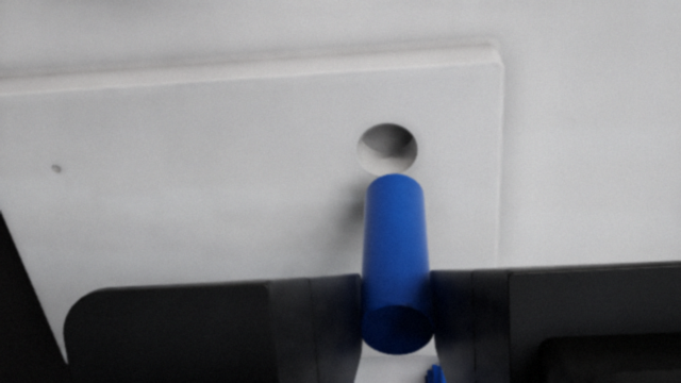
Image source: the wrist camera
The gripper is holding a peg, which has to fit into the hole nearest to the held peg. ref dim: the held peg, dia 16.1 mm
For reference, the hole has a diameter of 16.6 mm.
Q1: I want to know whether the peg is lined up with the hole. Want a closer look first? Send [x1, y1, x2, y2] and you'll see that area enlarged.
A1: [240, 50, 540, 350]
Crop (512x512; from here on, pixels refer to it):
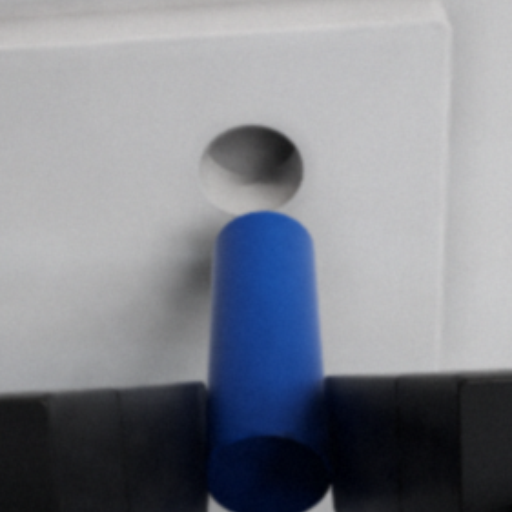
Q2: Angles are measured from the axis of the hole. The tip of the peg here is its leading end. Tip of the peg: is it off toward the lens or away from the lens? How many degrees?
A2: Toward the lens, 2°
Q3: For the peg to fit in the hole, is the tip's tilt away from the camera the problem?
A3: No
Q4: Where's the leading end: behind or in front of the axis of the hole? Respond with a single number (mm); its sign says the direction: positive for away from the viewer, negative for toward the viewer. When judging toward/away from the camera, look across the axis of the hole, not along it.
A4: 8.7
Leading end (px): [263, 251]
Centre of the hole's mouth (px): [250, 172]
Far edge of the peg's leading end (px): [264, 291]
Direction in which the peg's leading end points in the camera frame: [0.05, -0.57, 0.82]
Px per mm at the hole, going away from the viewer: 5.3
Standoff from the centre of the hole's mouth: 10.5 mm
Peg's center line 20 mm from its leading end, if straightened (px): [265, 327]
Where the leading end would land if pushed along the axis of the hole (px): [262, 216]
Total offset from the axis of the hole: 8.9 mm
